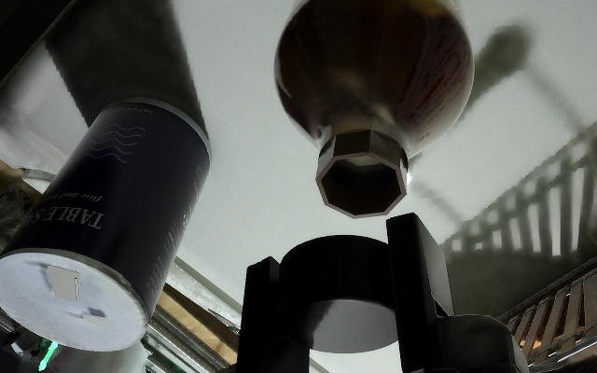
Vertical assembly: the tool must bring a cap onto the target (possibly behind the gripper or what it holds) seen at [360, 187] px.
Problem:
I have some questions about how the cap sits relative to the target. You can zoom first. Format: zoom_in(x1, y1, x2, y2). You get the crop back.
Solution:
zoom_in(180, 110, 440, 370)
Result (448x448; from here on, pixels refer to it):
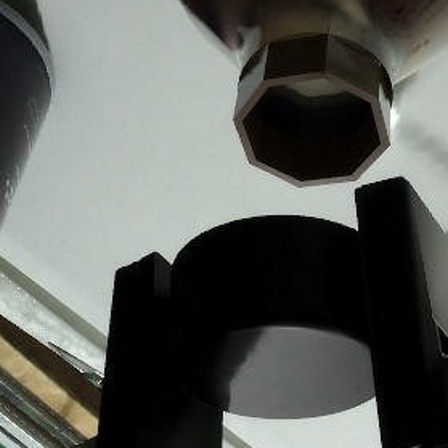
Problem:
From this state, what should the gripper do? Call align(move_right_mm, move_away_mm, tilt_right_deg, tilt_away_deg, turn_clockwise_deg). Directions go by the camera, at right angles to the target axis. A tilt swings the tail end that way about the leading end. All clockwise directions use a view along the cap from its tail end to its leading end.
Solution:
align(2.4, -2.4, -7, -9, 0)
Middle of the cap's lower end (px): (280, 275)
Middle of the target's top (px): (311, 132)
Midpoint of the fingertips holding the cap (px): (284, 245)
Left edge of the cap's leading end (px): (170, 273)
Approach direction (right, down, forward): [0.14, -0.66, 0.74]
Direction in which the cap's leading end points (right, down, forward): [0.03, -0.77, 0.63]
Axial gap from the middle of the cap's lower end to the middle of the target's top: 28.2 mm
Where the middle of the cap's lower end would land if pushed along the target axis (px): (295, 142)
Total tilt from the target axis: 11 deg
